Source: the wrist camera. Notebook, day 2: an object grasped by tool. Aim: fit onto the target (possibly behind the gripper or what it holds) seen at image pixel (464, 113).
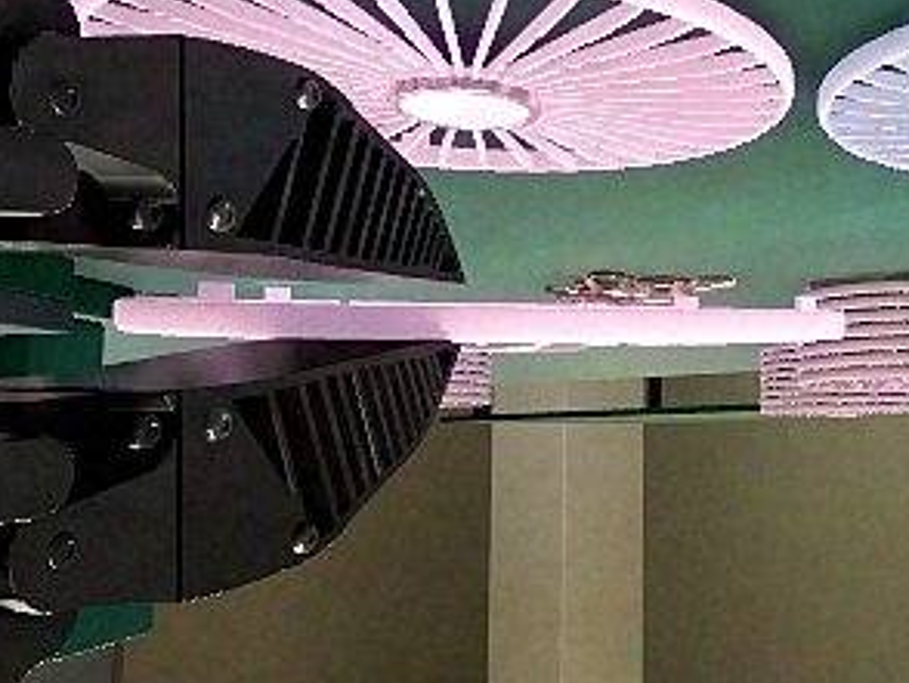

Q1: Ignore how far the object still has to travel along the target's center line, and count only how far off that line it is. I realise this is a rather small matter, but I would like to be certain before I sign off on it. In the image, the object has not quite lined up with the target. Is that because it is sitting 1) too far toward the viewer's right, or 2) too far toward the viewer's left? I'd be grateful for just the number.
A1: 1
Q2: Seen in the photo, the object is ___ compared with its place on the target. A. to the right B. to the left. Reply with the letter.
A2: A
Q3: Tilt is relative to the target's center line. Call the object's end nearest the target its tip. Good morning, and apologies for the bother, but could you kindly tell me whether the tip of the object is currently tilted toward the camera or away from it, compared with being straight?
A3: Toward
